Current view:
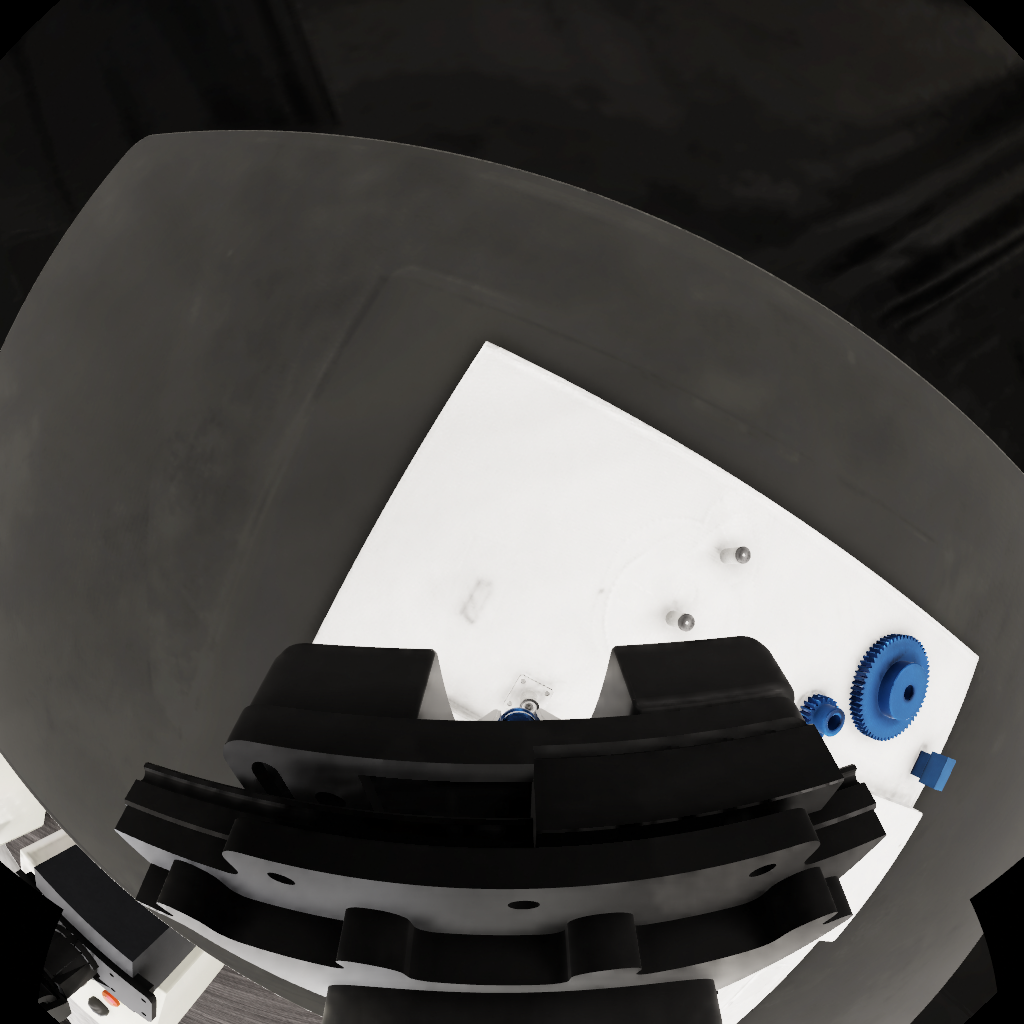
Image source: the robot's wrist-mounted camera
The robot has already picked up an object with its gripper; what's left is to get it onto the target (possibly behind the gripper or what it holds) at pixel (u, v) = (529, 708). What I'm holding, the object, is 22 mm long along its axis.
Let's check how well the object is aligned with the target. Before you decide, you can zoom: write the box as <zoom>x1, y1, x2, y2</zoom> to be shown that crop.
<zoom>460, 650, 560, 750</zoom>
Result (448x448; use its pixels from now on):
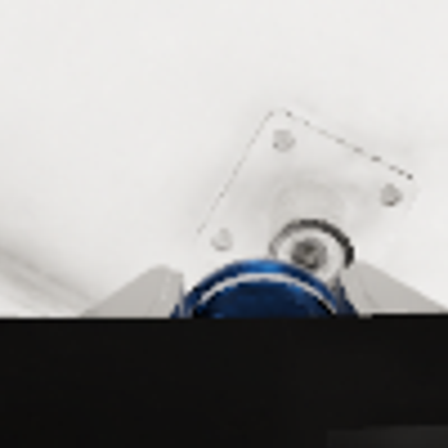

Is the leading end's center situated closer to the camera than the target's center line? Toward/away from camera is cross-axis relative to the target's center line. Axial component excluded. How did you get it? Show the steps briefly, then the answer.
Leading end at (261, 342), target at (310, 262)
Gap along the axis ≈ 28.9 mm
Pushed straight on, it lands at (260, 242)
Its miss has a component of 22.2 px closer to the camera
Scale that way ≈ 9.88 px/mm
Offset = 22.2 / 9.88 = 2.2 mm
Answer: Yes

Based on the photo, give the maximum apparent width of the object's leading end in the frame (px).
179 px

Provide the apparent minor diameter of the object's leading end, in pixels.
170 px

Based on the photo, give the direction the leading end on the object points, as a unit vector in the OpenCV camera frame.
[0.00, 0.33, 0.95]

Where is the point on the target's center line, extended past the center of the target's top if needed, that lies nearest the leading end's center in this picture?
(319, 364)

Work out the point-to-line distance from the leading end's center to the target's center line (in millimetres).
5.1 mm
